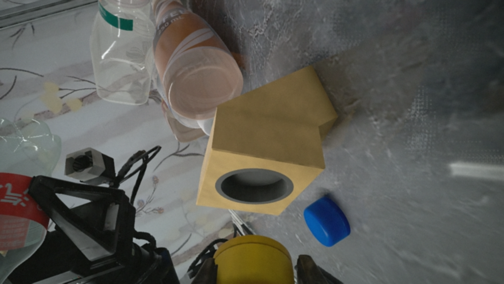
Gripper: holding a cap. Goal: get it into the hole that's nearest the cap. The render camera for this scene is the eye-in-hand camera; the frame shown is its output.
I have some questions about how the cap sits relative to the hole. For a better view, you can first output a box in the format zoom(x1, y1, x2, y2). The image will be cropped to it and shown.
zoom(130, 34, 380, 284)
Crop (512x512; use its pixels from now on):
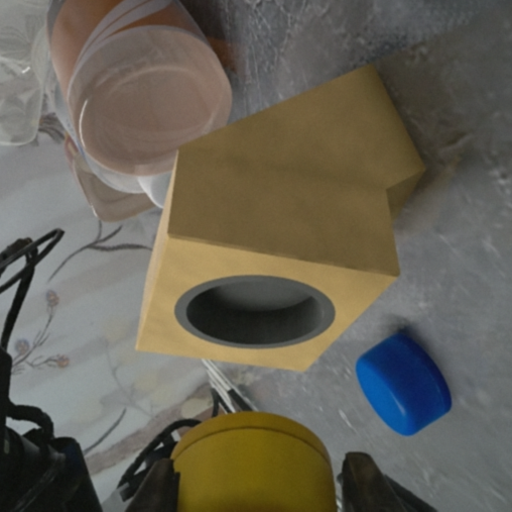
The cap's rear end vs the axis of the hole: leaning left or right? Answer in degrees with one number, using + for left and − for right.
-1
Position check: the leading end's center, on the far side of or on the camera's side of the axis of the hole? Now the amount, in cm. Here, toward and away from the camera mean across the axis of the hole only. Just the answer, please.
camera's side, 0.97 cm
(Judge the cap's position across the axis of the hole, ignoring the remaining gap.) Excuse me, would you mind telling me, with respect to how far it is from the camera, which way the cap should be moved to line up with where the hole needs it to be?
Farther from the camera
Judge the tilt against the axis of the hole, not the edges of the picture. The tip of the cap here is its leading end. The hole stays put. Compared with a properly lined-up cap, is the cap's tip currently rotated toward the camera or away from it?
The tip is rotated 28° away from the camera.
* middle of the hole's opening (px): [254, 316]
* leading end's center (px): [250, 470]
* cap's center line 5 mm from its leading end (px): [250, 494]
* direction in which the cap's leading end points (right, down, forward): [0.00, -0.43, 0.90]
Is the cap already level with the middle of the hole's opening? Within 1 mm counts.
no
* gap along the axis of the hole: 3.67 cm
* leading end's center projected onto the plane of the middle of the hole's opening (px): [253, 296]
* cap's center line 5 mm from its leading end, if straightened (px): [249, 500]
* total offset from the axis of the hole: 0.98 cm
